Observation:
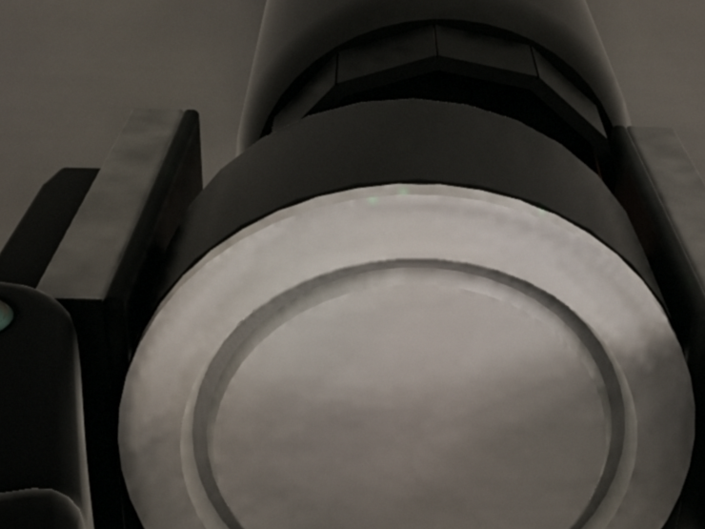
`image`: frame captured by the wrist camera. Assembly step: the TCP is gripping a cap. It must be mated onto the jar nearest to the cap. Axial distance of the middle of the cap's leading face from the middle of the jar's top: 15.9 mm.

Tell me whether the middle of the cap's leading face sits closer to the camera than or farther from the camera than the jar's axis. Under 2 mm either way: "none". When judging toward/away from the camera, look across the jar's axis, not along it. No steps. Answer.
none
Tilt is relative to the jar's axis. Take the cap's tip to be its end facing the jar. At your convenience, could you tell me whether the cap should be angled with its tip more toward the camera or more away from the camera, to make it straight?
Toward
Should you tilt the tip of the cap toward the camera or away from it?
toward
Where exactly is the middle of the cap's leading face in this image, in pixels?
[407, 329]
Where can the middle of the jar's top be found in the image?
[441, 229]
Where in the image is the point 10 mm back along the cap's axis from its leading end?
[410, 399]
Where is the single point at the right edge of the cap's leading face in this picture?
[651, 314]
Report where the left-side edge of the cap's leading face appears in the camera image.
[158, 344]
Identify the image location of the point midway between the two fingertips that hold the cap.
[404, 206]
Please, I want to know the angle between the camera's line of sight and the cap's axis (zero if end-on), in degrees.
32
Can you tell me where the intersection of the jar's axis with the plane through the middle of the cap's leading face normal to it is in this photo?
[449, 330]
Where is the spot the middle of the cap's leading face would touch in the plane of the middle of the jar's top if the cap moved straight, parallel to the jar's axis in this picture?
[404, 228]
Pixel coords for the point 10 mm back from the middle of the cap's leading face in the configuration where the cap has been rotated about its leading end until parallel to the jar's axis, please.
[410, 408]
